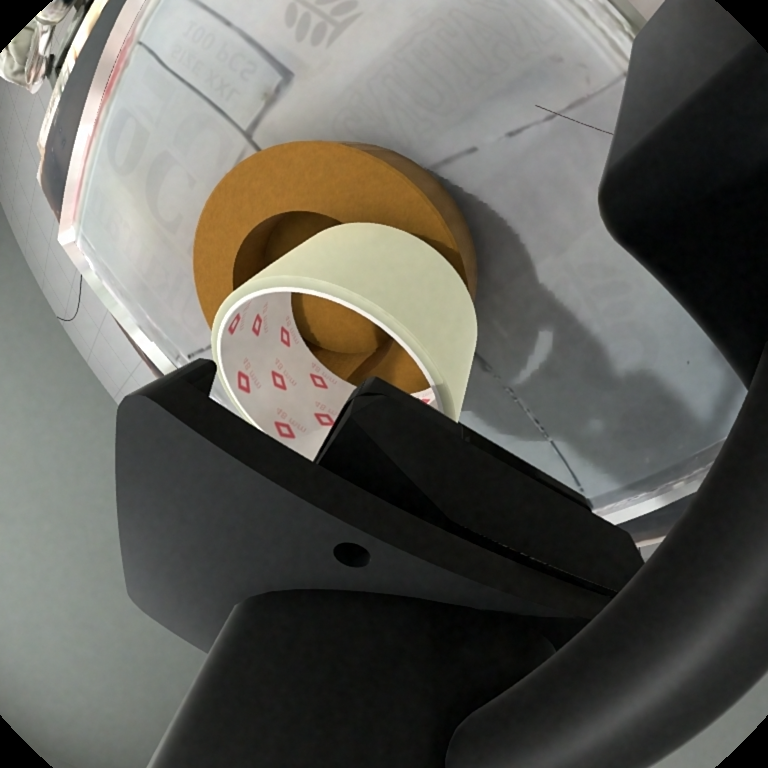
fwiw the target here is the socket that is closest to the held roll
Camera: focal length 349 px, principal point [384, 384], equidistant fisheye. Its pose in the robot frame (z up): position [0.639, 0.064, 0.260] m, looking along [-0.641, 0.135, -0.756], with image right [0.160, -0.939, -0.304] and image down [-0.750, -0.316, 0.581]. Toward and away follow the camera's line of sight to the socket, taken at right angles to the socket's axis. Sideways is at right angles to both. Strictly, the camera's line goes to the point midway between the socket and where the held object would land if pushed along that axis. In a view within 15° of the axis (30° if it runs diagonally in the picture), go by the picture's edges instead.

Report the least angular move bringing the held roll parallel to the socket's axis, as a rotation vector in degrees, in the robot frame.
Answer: [1, 5, 0]
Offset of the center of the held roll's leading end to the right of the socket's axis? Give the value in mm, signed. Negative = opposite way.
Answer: 26.3
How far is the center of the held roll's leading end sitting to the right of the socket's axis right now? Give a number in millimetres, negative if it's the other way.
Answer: 26.3
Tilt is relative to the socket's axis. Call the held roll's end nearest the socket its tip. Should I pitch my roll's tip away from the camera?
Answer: Yes.
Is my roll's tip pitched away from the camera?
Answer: No.
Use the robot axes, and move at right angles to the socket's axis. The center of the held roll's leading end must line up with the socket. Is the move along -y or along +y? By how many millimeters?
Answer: 34.2 mm +y
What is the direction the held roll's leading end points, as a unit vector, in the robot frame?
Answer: [0.08, -0.01, -1.00]
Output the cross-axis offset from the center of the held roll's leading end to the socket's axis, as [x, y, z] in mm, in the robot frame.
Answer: [-4.5, 34.2, 0.0]
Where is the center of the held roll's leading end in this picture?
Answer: [372, 323]
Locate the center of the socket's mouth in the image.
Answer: [306, 304]
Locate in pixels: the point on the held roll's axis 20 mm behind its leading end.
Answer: [352, 351]
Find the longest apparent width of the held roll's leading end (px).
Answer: 205
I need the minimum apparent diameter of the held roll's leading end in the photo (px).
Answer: 165
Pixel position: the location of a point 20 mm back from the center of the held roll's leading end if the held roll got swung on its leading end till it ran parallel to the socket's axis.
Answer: [353, 348]
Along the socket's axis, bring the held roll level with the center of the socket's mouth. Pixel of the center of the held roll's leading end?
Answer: [377, 316]
